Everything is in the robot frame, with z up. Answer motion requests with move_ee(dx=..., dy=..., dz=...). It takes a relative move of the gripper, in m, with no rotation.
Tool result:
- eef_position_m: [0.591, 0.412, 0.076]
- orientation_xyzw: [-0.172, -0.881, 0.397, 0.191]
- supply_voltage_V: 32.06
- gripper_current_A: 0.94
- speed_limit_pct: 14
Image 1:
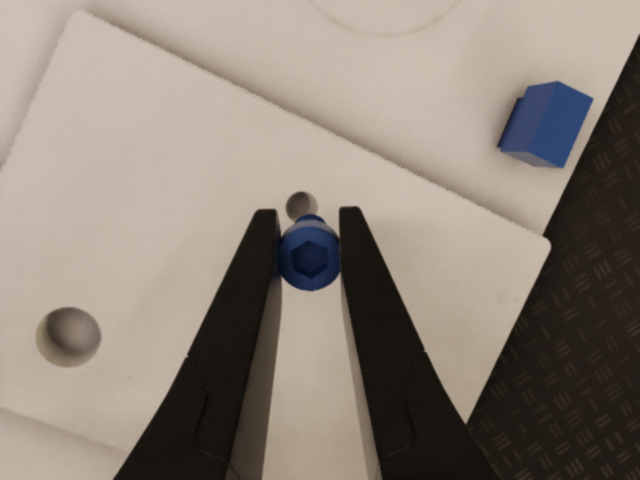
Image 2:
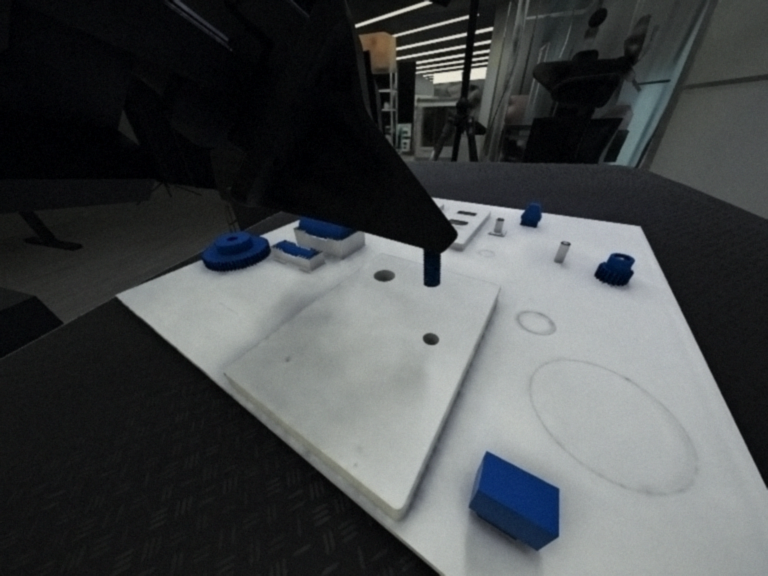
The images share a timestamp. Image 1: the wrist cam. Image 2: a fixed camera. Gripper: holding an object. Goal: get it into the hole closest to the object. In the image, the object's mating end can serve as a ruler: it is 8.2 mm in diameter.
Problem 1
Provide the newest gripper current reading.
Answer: 0.94 A
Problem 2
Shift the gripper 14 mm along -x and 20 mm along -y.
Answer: move_ee(dx=-0.014, dy=-0.020, dz=0.000)
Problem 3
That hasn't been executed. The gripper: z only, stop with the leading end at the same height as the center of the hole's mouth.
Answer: move_ee(dx=0.000, dy=0.000, dz=-0.035)
